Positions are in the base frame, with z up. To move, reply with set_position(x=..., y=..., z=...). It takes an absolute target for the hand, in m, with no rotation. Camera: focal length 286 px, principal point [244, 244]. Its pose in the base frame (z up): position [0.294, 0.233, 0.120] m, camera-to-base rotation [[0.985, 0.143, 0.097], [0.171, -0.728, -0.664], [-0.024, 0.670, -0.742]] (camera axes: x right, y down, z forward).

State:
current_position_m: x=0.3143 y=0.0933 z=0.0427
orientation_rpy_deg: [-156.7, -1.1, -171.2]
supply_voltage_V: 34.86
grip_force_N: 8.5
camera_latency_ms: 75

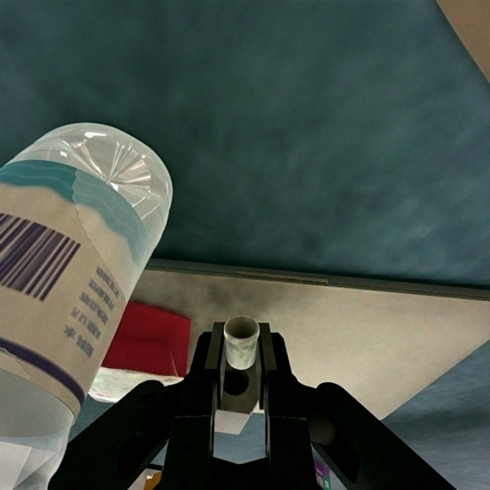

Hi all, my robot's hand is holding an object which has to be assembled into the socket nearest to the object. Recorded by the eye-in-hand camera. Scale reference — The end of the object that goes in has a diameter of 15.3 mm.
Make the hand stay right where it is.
set_position(x=0.3143, y=0.0933, z=0.0427)

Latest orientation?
[-156.7, -1.1, -171.2]
